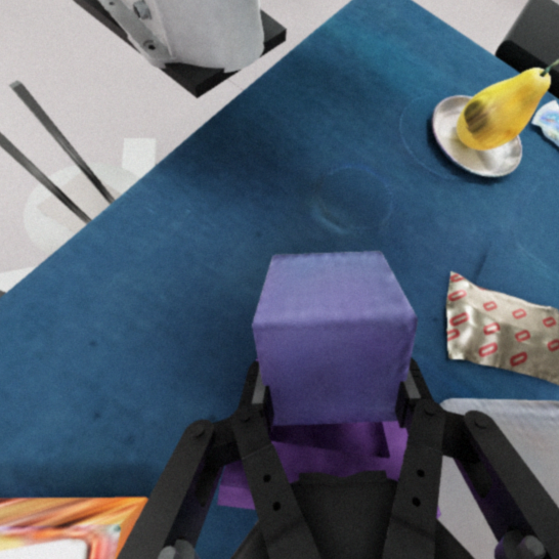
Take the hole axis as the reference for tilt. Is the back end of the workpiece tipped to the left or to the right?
left

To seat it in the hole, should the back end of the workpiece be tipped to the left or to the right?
right

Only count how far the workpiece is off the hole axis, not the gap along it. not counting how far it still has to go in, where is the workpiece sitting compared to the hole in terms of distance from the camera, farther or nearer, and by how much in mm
farther, 5.1 mm

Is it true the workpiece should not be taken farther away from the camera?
Yes

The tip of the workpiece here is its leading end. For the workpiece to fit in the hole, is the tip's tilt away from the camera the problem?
Yes

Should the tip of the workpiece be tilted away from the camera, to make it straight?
No

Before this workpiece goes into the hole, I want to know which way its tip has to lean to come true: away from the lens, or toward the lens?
Toward the lens
